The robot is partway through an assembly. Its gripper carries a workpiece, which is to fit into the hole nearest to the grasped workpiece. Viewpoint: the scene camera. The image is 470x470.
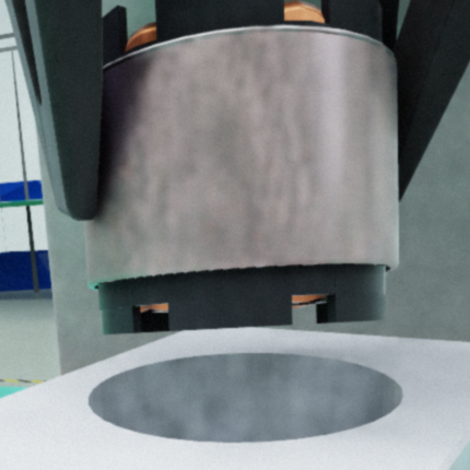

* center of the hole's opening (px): (239,388)
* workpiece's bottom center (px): (238,327)
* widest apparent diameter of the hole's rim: 314 px
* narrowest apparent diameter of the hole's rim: 89 px
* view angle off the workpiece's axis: 90°
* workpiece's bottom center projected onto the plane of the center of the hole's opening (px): (239,389)
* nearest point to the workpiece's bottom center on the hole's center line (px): (238,327)
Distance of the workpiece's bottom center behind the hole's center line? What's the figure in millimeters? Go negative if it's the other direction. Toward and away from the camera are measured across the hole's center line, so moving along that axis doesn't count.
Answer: 0
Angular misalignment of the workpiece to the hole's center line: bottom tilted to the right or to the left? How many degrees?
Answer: right, 1°
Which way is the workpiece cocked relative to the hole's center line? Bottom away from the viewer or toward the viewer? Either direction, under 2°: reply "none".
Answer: toward
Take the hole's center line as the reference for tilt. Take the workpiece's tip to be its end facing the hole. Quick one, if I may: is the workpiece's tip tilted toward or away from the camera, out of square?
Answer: Toward
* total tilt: 12°
